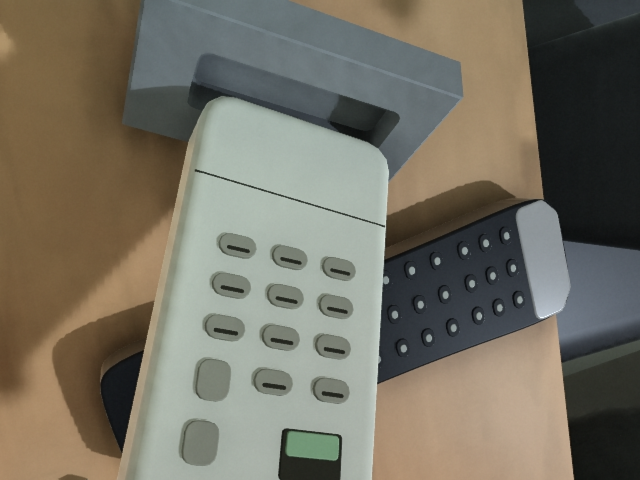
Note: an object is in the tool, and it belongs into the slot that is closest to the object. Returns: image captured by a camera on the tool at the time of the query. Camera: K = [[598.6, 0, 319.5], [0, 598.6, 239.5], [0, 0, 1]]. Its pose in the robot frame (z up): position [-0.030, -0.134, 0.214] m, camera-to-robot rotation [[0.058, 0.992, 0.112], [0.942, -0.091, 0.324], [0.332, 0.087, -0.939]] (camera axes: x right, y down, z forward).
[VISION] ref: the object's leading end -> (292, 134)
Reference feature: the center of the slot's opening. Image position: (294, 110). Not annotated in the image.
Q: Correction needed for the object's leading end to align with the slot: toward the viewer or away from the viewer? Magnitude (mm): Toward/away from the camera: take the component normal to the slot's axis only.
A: Toward, 8.6 mm

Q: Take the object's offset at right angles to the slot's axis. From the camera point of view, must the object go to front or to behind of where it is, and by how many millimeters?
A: To front, 8.6 mm

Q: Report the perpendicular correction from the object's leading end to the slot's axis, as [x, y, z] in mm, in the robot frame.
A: [-5.0, -1.4, 6.9]

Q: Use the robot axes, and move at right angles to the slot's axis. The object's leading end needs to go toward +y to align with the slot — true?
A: No

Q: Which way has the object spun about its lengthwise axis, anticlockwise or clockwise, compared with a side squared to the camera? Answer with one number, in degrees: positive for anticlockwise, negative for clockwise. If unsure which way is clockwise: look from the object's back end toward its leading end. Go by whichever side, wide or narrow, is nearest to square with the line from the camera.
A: -17

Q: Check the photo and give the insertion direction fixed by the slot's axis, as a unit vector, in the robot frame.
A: [-0.80, 0.29, -0.52]

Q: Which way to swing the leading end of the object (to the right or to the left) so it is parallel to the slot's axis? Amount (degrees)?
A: Left, 1°

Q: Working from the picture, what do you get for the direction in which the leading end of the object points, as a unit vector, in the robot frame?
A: [-0.85, 0.30, -0.43]

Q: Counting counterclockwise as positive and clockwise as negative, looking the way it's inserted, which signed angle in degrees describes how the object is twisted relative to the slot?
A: -3°

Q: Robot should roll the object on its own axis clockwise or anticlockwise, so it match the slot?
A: anticlockwise

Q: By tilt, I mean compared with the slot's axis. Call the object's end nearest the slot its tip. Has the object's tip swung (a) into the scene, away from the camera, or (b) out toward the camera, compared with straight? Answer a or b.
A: b

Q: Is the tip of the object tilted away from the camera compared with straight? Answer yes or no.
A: no

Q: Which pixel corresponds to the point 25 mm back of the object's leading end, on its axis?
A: (282, 209)

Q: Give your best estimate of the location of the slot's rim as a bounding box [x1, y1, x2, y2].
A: [184, 49, 404, 159]

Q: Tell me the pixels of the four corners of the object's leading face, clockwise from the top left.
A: (221, 88), (381, 142), (351, 172), (203, 126)

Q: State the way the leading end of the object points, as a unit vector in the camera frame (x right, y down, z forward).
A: [0.09, -0.91, 0.41]

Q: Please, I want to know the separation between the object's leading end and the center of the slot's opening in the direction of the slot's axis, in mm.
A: 1.7 mm

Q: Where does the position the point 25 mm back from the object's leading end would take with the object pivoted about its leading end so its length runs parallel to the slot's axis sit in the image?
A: (285, 205)
